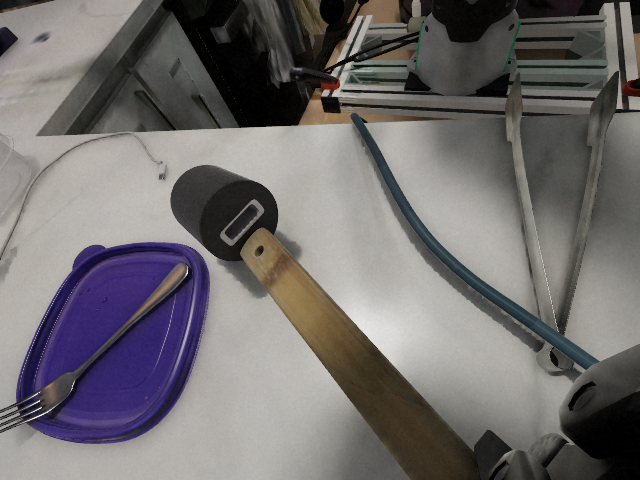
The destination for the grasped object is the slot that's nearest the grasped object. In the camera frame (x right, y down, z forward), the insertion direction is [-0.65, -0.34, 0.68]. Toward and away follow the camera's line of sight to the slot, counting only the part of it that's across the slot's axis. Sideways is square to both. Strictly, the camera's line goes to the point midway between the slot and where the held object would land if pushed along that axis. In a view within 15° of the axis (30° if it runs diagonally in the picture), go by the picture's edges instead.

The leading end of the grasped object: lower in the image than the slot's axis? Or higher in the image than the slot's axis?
Lower
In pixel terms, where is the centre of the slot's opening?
(242,222)
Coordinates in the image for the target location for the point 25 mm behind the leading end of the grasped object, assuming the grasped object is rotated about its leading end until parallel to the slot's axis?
(271,253)
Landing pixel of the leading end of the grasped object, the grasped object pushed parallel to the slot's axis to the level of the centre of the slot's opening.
(249,238)
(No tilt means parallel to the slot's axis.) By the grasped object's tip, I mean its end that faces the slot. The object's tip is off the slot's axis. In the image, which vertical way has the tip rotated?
Up
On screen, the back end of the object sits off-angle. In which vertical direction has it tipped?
Down
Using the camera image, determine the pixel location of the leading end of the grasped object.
(252,240)
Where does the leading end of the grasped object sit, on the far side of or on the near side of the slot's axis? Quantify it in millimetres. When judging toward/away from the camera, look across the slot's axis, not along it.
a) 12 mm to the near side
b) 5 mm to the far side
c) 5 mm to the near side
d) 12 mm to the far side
d
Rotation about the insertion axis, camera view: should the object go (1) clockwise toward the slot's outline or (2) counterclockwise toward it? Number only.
1
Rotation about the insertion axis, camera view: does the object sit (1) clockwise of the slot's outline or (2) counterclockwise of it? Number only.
2
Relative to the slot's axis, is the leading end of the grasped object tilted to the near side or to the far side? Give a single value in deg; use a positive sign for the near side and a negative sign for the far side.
-1
